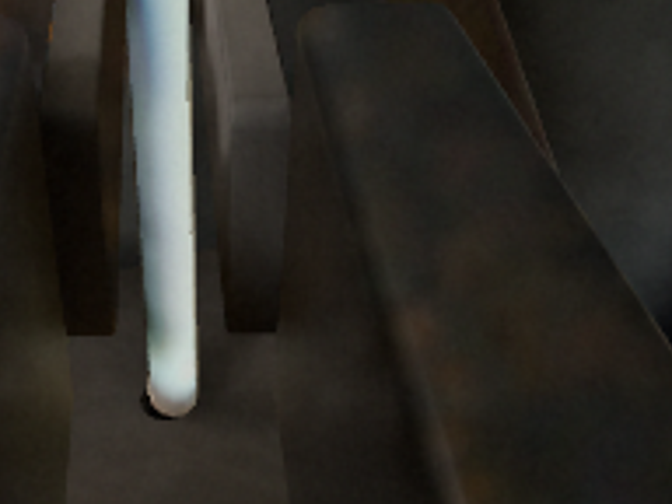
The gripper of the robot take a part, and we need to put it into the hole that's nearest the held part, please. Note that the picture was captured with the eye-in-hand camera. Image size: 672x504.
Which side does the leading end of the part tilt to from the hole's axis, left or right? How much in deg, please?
3° left
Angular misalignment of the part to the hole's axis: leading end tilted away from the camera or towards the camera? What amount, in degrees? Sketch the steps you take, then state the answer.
If it were straight, the part would be seen about 46° from end-on
It's seen about 33° from end-on
Its tail end leans 46 - 33 = 13° towards the camera, so its leading end points away from the camera
=> 13° away
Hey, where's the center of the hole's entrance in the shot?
x=166, y=399
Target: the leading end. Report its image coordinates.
x=173, y=395
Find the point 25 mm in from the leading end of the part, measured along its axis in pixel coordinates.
x=168, y=293
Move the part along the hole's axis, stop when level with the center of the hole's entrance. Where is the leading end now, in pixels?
x=174, y=403
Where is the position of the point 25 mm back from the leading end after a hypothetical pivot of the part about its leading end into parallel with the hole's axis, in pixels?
x=154, y=266
